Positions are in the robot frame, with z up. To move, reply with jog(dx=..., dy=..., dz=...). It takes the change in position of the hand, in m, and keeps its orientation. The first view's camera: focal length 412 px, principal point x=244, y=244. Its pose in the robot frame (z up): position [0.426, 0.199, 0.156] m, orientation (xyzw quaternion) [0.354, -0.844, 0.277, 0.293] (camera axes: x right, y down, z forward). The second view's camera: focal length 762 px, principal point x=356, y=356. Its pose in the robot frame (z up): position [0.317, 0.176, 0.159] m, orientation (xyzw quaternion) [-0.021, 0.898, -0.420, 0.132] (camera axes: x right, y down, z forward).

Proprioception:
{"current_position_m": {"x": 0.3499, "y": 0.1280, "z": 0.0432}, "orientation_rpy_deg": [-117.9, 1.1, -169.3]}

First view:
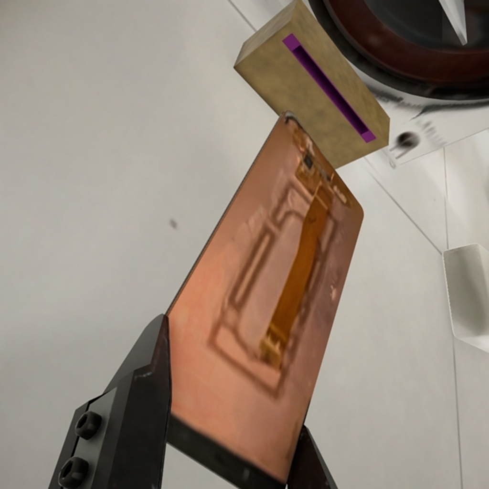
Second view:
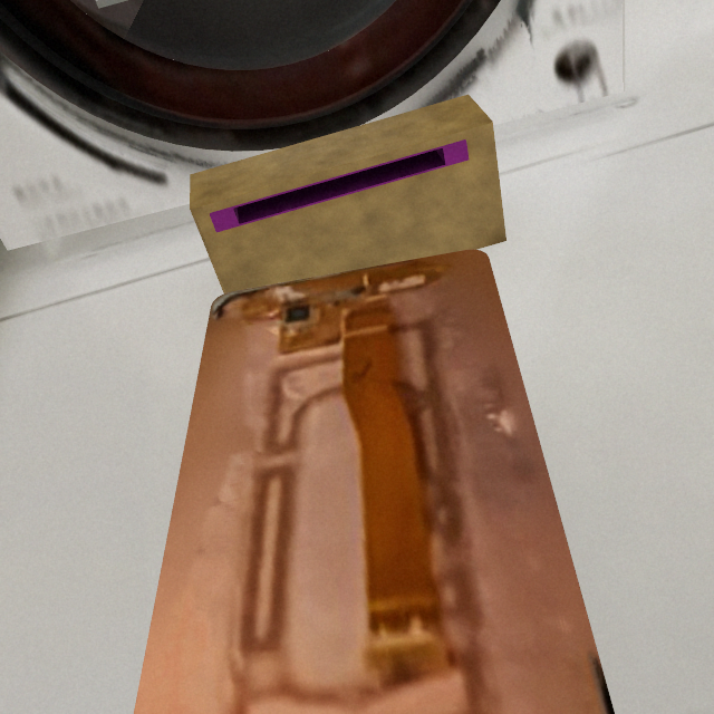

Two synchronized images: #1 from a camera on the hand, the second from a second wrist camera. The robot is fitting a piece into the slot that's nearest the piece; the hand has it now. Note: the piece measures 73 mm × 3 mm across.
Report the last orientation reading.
[-117.9, 1.1, -169.3]
